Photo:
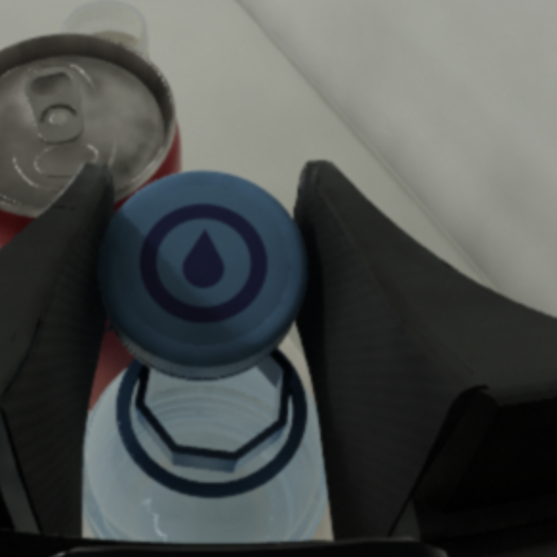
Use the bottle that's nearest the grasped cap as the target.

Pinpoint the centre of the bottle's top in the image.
x=214, y=386
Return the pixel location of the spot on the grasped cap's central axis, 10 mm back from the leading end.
x=203, y=268
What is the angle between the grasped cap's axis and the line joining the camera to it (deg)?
16
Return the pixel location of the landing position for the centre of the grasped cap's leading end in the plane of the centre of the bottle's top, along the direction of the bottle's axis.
x=200, y=303
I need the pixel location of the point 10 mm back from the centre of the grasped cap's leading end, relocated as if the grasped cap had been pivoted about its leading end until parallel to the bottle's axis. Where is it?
x=202, y=256
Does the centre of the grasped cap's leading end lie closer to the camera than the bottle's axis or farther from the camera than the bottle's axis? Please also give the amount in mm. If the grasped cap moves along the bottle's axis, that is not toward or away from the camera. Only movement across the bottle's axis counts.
15 mm farther
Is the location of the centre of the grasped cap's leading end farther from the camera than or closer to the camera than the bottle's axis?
farther
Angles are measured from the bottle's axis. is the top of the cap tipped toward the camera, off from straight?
yes
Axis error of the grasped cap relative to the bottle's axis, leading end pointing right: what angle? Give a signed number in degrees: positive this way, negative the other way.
-1
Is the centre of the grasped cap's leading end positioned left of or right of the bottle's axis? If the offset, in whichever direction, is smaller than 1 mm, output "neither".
left
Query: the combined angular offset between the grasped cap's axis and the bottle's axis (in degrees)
11
